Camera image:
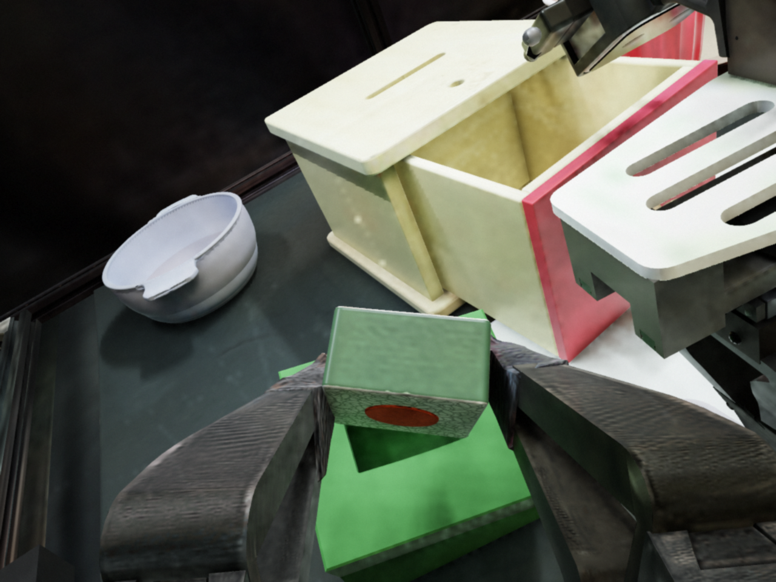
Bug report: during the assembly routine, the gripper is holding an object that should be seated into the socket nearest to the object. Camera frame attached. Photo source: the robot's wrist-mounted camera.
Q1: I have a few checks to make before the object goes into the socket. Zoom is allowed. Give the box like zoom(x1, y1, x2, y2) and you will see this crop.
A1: zoom(300, 310, 530, 540)
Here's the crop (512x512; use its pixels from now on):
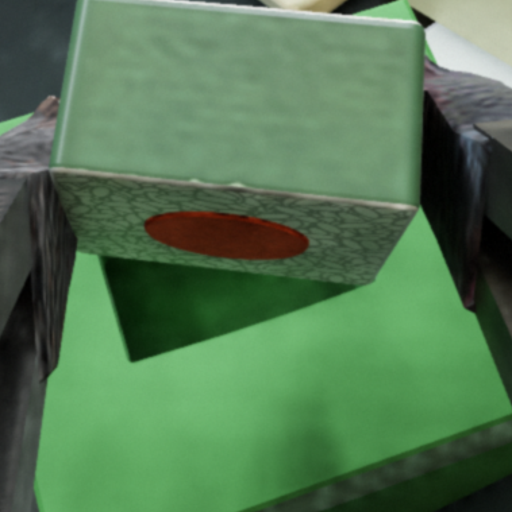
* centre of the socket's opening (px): x=231, y=250
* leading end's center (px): x=230, y=187
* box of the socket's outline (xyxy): [87, 143, 380, 367]
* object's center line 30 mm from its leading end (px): x=234, y=113
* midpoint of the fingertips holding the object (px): x=233, y=104
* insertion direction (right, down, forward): [0.03, 0.50, 0.87]
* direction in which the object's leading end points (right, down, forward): [0.01, 0.43, 0.90]
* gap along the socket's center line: 29.5 mm
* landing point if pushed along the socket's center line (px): x=232, y=252
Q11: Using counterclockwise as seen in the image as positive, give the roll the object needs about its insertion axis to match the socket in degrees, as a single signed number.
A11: 24
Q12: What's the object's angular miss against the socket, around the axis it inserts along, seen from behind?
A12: 24 degrees clockwise
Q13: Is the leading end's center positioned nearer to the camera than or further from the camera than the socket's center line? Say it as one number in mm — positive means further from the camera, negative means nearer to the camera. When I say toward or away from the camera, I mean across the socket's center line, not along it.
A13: -0.3
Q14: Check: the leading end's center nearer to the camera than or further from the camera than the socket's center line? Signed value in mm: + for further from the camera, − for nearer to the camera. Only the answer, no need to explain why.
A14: -0.3
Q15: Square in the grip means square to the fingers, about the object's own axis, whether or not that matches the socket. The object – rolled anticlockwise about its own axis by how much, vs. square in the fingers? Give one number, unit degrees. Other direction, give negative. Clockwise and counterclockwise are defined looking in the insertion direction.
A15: -11
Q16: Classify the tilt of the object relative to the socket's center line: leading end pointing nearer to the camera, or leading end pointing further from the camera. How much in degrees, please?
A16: further, 4 degrees
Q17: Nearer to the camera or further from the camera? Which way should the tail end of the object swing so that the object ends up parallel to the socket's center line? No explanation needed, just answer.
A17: further
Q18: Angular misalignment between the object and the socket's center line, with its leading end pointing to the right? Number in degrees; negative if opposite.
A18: -1
